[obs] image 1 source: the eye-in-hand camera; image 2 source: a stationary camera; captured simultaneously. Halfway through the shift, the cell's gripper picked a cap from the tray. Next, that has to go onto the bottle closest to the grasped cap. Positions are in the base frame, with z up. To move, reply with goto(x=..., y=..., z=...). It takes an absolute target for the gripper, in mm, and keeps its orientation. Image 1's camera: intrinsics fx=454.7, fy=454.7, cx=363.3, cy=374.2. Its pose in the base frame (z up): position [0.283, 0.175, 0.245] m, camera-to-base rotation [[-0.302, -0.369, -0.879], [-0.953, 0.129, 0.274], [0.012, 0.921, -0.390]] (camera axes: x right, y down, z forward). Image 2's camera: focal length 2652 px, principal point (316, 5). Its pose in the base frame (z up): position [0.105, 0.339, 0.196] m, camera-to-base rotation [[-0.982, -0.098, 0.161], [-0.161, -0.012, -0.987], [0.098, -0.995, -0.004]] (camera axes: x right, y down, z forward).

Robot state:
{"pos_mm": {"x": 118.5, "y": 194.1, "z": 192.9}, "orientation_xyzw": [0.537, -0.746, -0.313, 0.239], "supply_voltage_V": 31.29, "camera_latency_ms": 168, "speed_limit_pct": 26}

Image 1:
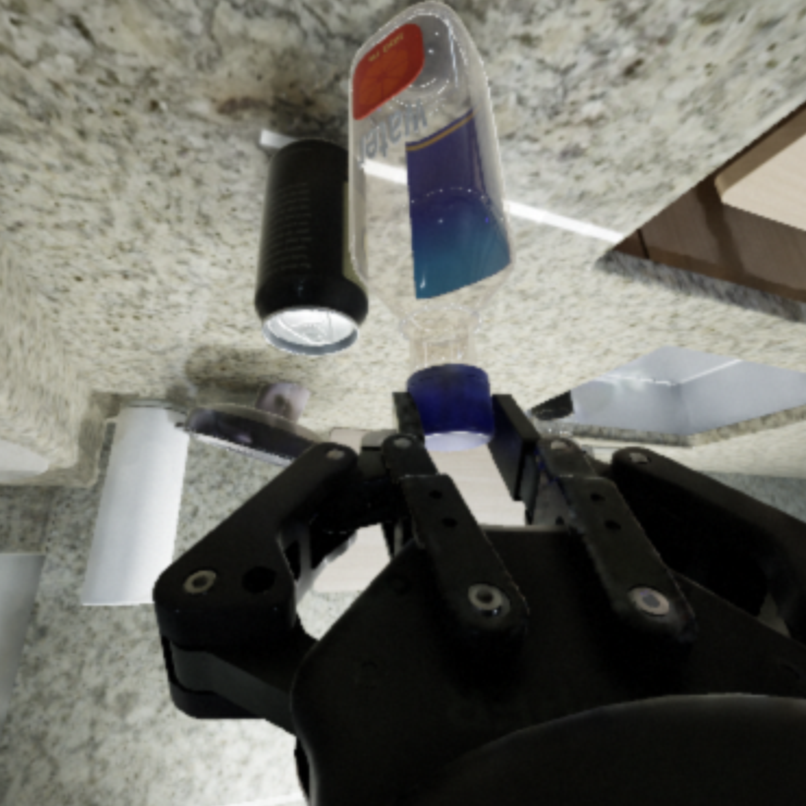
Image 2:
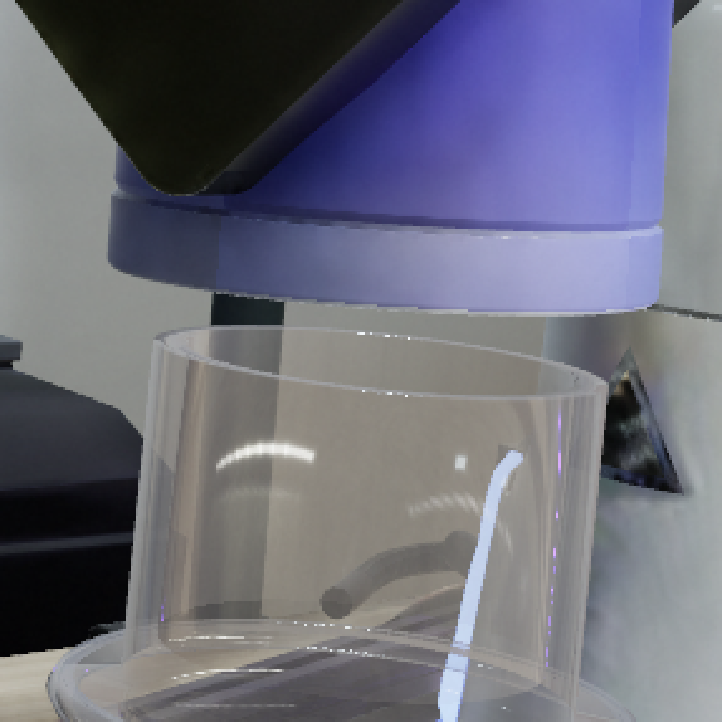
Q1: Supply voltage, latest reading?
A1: 31.29 V
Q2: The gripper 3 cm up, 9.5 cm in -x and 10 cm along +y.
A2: goto(x=23.5, y=294.1, z=222.9)
